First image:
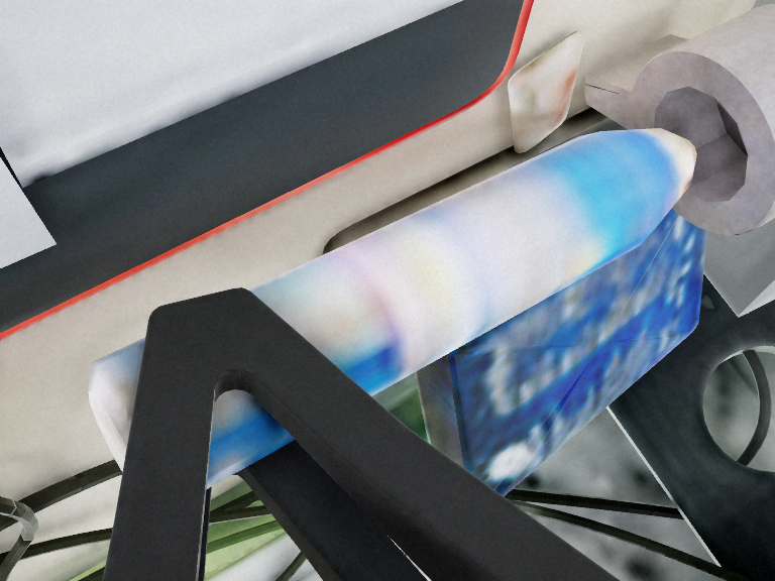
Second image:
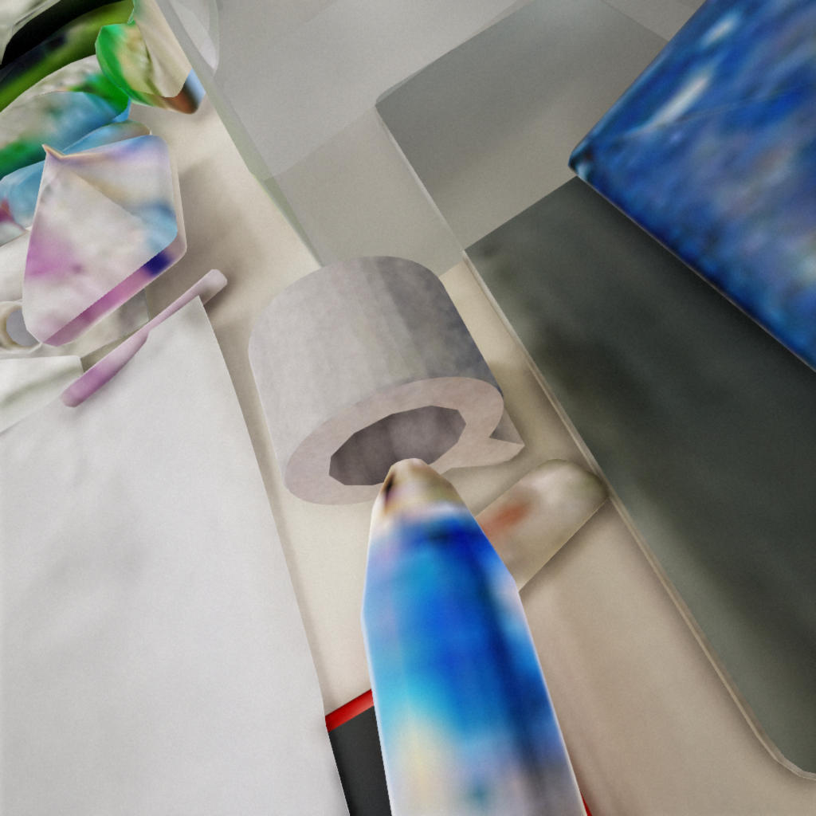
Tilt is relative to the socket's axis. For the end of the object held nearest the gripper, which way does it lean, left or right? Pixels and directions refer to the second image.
left
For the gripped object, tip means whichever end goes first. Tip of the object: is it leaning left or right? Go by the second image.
Right.
